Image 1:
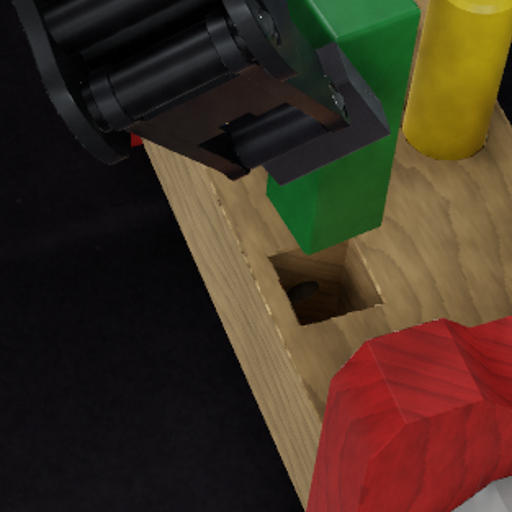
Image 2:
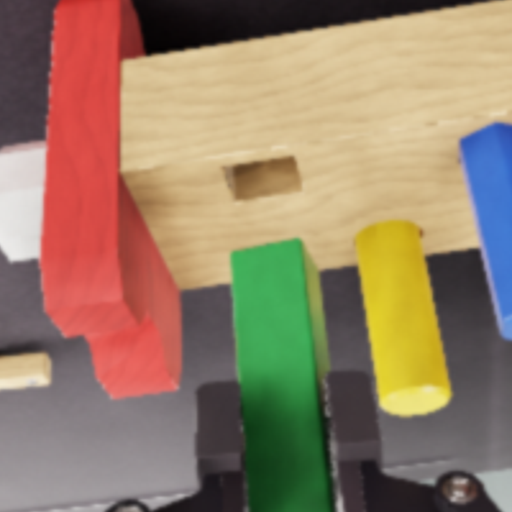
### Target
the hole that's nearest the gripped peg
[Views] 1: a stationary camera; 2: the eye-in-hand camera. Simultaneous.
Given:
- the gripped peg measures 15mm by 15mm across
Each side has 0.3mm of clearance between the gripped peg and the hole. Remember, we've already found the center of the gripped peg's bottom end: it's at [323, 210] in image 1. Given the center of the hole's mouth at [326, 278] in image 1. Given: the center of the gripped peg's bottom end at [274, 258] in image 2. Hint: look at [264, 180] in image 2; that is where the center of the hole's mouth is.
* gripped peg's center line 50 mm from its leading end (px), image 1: [352, 9]
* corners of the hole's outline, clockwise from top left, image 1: [268, 255], [350, 232], [384, 302], [301, 326]
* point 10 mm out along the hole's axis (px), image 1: [332, 245]
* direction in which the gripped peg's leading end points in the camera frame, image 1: [-0.11, 0.58, 0.81]
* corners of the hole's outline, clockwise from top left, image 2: [222, 167], [295, 156], [304, 193], [235, 203]
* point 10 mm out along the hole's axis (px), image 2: [268, 221]
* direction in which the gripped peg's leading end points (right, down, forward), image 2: [-0.08, -0.77, 0.63]
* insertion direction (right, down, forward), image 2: [-0.08, -0.78, 0.62]
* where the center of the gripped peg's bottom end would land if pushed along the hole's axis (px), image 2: [266, 174]
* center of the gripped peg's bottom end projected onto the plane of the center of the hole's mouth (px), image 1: [312, 278]

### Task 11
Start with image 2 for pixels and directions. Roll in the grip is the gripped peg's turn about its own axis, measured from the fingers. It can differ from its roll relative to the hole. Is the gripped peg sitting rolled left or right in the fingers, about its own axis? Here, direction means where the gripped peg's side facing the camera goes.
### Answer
left

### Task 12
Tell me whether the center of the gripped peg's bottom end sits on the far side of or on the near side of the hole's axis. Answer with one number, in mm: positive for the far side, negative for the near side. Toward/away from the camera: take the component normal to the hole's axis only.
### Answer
-2.4

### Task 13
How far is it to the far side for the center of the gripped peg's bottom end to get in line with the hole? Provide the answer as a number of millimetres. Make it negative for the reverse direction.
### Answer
2.4

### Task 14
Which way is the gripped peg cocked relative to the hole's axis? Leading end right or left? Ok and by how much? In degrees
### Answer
0°

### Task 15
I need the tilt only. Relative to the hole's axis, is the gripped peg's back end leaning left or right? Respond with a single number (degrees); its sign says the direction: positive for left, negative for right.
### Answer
0

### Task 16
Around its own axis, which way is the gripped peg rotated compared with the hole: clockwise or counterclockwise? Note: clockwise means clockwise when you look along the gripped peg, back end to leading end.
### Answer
counterclockwise

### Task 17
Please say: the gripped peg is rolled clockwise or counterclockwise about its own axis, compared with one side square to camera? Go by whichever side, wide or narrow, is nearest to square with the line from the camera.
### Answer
counterclockwise
